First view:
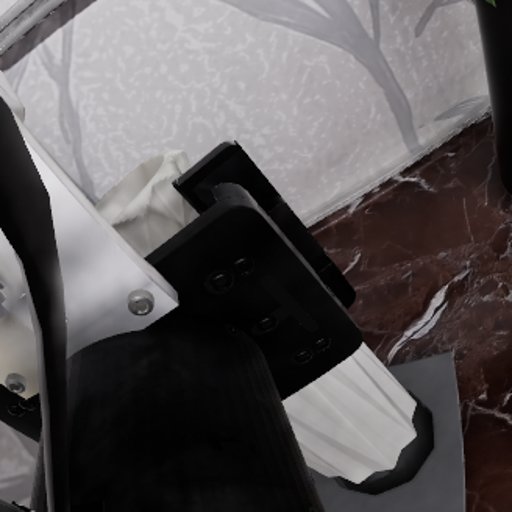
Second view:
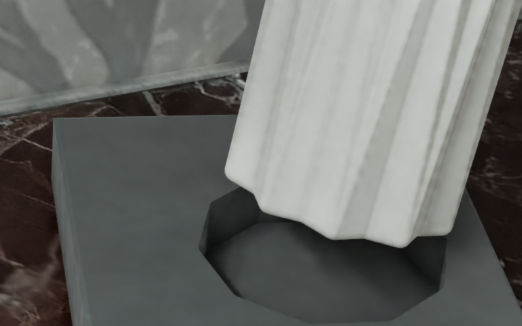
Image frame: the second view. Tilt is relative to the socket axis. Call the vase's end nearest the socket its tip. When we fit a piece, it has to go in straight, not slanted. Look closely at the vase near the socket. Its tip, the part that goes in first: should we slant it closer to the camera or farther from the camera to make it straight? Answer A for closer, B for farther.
B
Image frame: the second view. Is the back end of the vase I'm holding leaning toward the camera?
No.
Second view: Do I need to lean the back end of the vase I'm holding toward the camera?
Yes.
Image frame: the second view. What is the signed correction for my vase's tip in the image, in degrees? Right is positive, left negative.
6.7°
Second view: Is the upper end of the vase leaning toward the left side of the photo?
No
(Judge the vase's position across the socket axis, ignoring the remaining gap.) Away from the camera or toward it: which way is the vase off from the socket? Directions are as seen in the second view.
away
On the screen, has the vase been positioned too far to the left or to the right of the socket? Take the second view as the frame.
It has been positioned too far to the right.
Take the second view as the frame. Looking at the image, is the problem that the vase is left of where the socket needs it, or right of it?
It's right of it.
